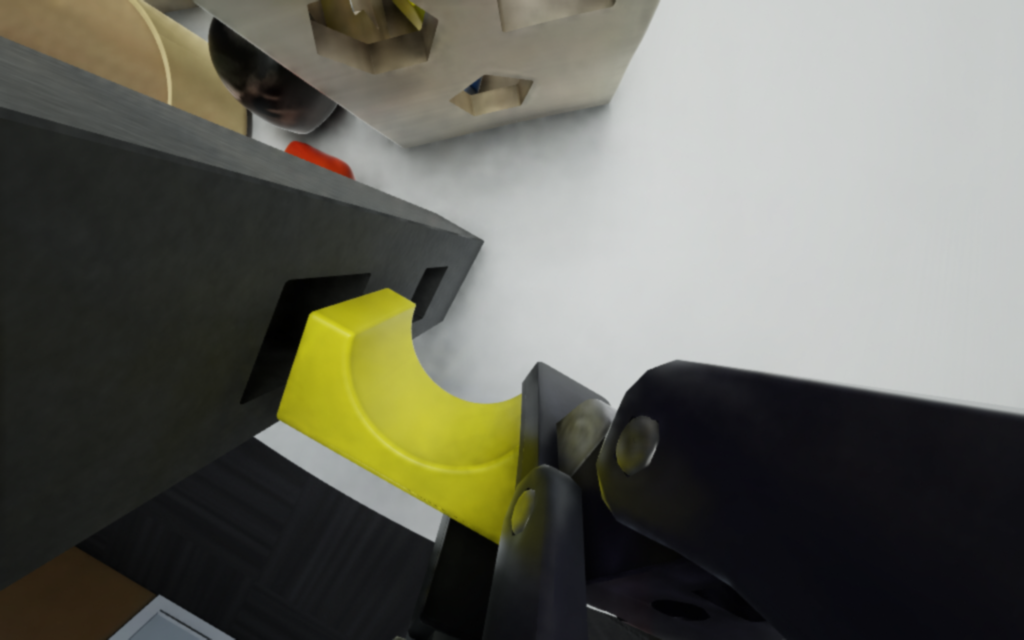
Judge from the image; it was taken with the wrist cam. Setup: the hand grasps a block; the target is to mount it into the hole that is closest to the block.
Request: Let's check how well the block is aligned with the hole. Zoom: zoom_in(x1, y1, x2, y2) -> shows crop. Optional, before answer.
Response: zoom_in(130, 150, 530, 550)
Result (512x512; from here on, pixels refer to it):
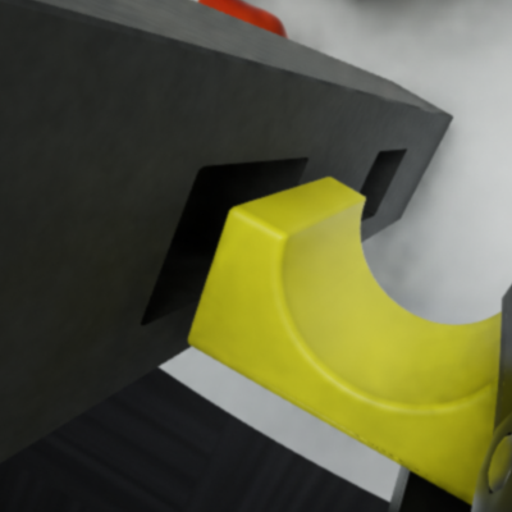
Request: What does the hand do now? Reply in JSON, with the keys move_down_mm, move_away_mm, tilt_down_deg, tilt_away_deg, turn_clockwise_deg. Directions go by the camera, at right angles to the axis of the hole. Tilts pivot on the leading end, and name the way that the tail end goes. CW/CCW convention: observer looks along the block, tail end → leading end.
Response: {"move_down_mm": -0.3, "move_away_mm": -0.4, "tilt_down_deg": 0, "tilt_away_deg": 1, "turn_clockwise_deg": 5}
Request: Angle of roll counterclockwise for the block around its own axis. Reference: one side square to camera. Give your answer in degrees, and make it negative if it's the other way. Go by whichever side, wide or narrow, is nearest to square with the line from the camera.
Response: 35
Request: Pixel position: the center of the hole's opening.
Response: [237, 231]
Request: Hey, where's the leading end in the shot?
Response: [264, 249]
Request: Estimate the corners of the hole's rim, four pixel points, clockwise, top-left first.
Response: [200, 166], [312, 156], [259, 271], [134, 332]
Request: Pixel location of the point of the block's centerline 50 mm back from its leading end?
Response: [483, 373]
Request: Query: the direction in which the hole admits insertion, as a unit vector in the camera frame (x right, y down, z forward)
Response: [-0.87, -0.50, 0.00]
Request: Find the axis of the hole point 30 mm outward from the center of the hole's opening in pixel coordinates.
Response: [368, 306]
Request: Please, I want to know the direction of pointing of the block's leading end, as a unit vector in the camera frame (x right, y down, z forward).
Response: [-0.87, -0.49, 0.01]
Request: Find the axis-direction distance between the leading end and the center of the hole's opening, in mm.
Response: 6.4 mm
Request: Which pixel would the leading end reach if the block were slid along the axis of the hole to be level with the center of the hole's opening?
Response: [236, 233]
